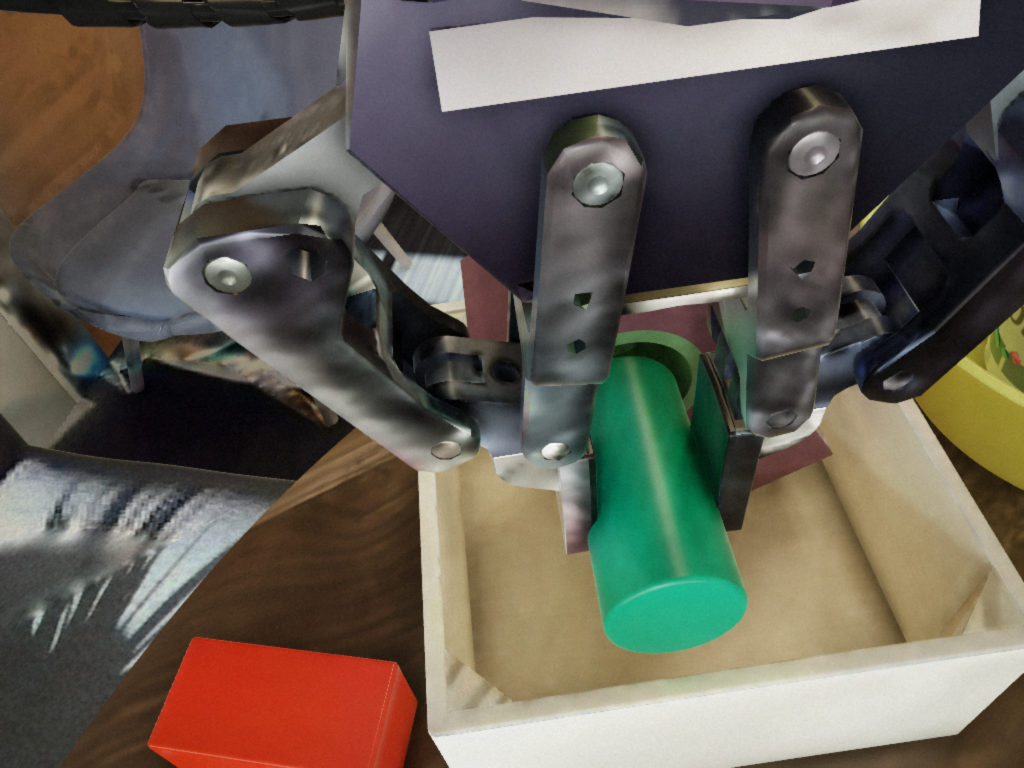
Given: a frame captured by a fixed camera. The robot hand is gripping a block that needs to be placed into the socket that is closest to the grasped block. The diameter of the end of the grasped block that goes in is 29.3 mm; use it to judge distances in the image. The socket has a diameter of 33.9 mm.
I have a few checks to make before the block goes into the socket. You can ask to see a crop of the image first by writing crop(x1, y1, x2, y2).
crop(440, 300, 850, 710)
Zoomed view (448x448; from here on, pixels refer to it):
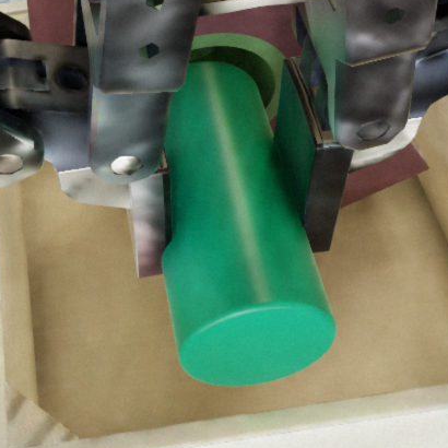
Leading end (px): [196, 105]
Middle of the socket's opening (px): [202, 98]
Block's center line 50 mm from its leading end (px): [250, 295]
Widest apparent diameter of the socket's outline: 148 px
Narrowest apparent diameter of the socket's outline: 92 px
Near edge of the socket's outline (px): [189, 50]
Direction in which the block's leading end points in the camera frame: [-0.10, -0.70, 0.71]
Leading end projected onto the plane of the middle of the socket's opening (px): [194, 100]

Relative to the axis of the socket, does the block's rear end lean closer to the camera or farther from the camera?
Closer

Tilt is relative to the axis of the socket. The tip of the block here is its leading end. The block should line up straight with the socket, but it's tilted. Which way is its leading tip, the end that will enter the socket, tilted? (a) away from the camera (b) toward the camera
a
